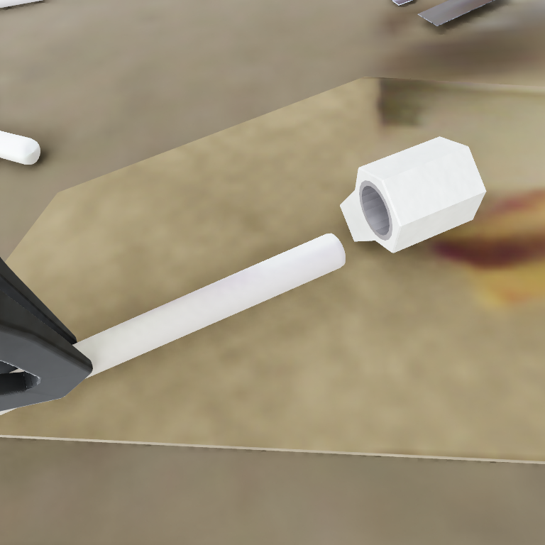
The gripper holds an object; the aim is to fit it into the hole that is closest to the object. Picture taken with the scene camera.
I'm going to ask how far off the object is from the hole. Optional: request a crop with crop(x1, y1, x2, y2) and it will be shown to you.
crop(210, 130, 430, 350)
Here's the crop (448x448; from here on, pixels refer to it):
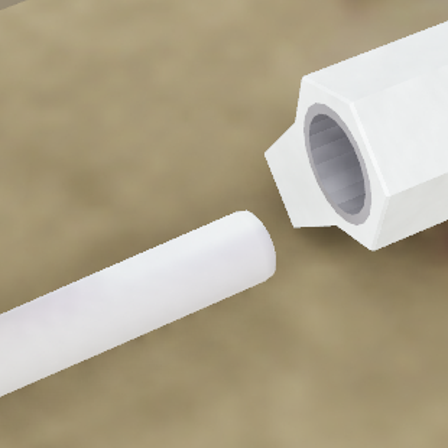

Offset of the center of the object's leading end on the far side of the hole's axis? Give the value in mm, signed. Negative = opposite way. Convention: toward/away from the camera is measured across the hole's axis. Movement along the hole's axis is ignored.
3.6

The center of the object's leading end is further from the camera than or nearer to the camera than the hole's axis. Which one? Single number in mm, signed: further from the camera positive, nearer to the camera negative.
3.6

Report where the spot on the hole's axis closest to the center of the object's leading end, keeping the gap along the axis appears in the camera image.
[253, 198]

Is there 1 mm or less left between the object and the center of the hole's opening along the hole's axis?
no

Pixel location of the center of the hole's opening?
[336, 164]

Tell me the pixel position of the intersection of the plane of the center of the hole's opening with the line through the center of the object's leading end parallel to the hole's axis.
[343, 207]

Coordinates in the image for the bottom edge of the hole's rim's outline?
[356, 215]

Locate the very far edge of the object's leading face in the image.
[252, 244]

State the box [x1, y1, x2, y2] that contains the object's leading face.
[245, 208, 280, 273]

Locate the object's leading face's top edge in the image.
[248, 207]

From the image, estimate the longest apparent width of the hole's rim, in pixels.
107 px

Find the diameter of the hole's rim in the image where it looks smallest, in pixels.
43 px

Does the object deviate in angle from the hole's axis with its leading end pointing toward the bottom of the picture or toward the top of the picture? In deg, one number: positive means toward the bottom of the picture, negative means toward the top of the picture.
-1.2

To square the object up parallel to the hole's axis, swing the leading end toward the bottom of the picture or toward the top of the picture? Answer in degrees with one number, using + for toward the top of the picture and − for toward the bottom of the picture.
-1.2

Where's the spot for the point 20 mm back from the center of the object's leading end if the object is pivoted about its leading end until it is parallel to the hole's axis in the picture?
[148, 287]

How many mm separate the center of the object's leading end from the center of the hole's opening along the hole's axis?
14.7 mm

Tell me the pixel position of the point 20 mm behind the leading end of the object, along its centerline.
[149, 290]

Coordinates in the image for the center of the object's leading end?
[262, 240]
